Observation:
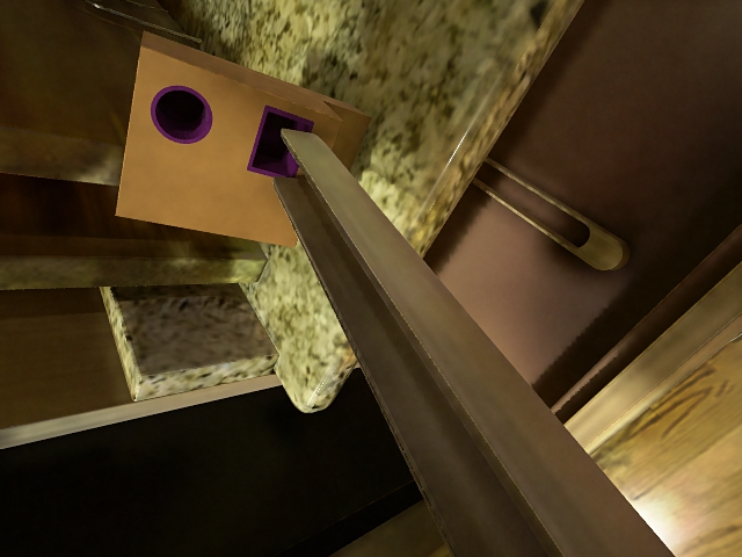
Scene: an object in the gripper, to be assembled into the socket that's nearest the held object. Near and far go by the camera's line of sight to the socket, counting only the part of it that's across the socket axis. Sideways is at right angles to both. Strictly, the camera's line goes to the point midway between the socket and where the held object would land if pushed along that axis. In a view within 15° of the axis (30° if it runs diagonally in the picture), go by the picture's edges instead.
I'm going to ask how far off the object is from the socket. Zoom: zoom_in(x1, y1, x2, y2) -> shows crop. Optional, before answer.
zoom_in(200, 70, 400, 270)
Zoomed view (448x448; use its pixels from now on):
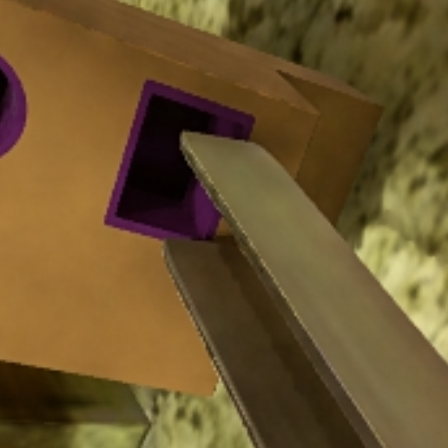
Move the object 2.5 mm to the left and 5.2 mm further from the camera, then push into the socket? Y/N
No. That move goes the wrong way. Turn the object 8.5° clockwise, as seen from its rear end. Move the object 2.5 mm to the left and 5.2 mm nearer to the camera. Then guide it straight in.
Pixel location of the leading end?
[209, 196]
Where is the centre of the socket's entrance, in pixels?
[179, 170]
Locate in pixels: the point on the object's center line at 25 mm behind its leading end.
[241, 245]
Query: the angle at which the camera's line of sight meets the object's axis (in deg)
24.3°
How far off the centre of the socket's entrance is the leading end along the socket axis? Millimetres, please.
6.0 mm
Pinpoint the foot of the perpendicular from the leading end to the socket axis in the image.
[185, 181]
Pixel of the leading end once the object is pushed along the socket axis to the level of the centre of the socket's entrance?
[202, 185]
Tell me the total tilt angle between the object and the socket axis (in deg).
0.3°
